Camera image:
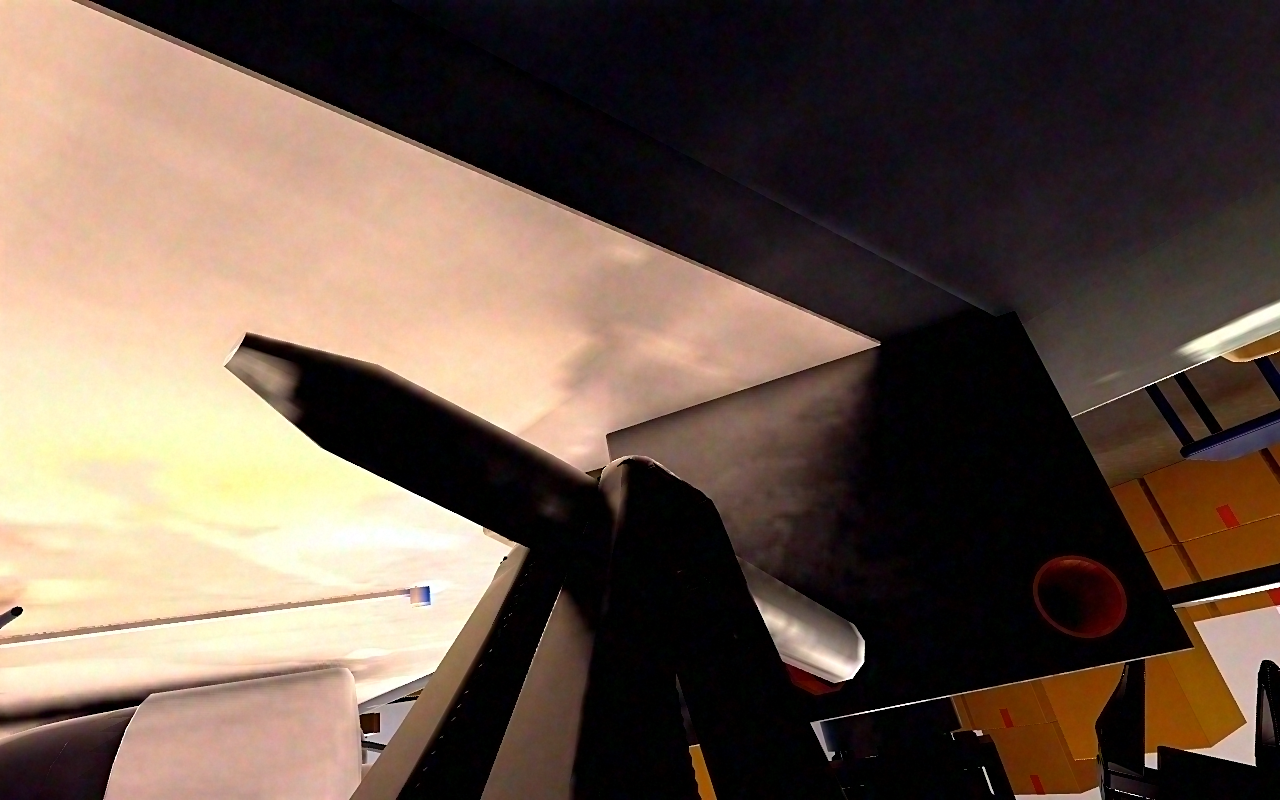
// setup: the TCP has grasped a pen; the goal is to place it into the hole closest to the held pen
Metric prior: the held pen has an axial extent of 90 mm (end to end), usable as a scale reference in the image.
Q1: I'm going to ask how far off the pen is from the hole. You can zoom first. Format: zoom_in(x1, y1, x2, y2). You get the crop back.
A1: zoom_in(770, 550, 970, 750)
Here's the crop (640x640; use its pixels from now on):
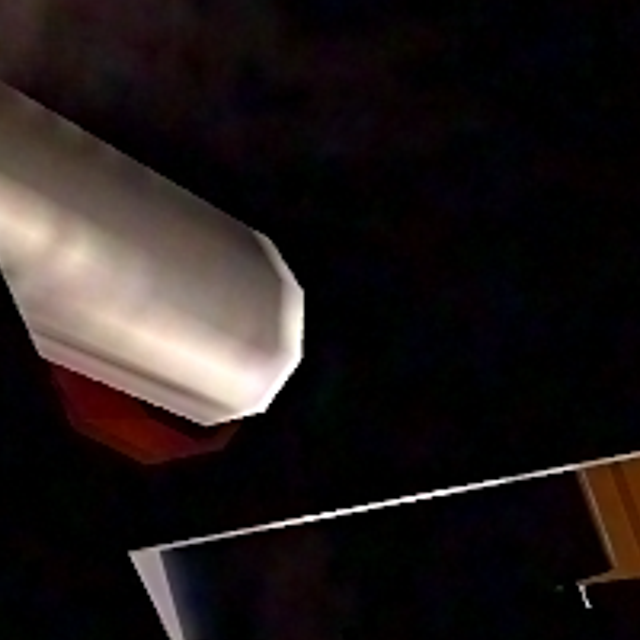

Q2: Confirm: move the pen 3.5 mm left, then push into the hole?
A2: Not yet. Swing the pen's rear end 21° right and 11° toward the bottom of the picture, pivoting on its leading end. Then make that move, and slide it straight in.
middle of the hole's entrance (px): (148, 332)
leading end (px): (211, 319)
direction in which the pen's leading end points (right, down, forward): [0.66, 0.47, 0.59]

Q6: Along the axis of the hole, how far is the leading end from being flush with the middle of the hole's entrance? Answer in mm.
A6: Can't tell exactly from nearly end-on: about 0 to 9 mm. A side view would settle it.
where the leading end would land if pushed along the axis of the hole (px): (219, 323)
